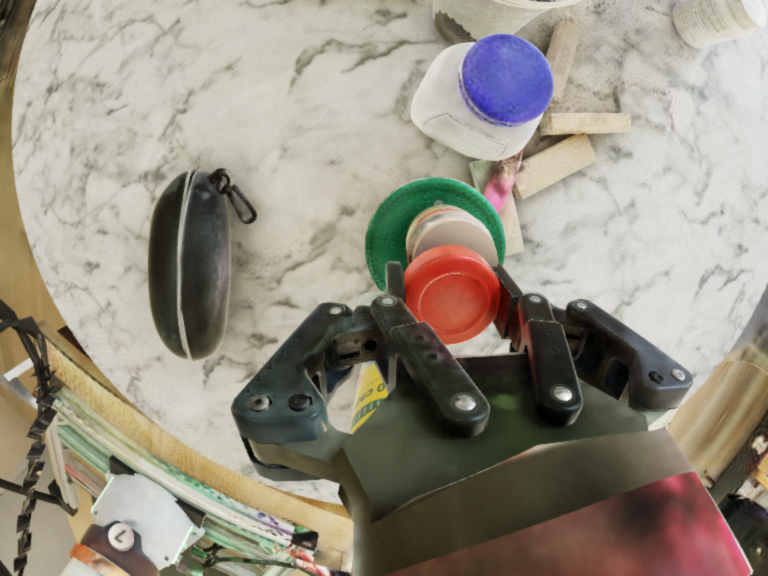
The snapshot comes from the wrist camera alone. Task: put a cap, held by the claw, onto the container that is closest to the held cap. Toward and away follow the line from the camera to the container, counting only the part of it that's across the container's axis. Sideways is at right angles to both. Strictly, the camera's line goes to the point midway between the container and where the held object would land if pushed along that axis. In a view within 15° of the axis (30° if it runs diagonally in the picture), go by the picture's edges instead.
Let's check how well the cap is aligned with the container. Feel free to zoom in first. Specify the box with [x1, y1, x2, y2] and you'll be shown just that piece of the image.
[330, 170, 530, 370]
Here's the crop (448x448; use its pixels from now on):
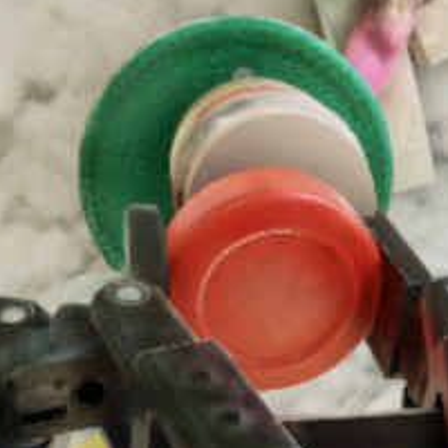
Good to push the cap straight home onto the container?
Not yet. Tilt the cap's tail end 9° nearer to the camera, pivoting on its leading end. Move the cap 9.3 mm to the right and 8.1 mm nearer to the camera. Then slide it straight on.
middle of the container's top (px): (283, 209)
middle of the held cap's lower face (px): (262, 268)
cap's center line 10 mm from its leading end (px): (271, 292)
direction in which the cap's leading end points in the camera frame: [-0.01, -0.45, 0.89]
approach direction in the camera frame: [0.04, -0.31, 0.95]
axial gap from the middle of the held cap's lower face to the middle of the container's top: 4.1 mm
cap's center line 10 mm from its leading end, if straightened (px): (269, 285)
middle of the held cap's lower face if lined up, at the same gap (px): (286, 214)
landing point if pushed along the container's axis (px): (260, 262)
